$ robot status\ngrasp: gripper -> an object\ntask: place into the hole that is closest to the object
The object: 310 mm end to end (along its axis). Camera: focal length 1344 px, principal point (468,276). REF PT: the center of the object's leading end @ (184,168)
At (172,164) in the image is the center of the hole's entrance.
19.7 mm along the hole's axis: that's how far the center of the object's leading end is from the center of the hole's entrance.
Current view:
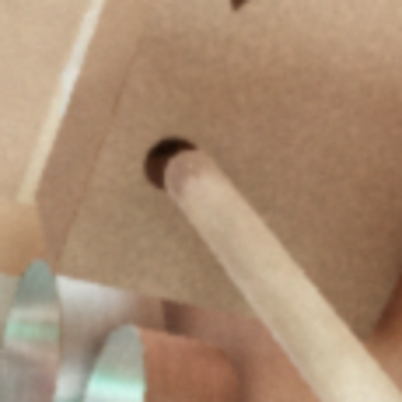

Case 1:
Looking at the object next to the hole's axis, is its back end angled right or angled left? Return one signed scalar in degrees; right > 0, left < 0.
8
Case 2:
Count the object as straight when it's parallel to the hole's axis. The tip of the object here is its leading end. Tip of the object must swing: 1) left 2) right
2
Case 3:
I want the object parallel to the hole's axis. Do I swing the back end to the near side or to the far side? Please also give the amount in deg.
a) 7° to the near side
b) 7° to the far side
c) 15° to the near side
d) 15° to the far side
a
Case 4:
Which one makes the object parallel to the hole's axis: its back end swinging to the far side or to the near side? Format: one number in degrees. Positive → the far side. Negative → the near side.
-7
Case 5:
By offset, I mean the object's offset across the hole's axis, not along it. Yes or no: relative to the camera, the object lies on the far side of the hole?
No
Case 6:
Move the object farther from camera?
Yes
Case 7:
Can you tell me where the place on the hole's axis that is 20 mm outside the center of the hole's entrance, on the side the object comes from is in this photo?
(188,203)
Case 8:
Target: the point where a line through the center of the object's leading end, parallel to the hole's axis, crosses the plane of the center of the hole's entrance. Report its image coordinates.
(168,131)
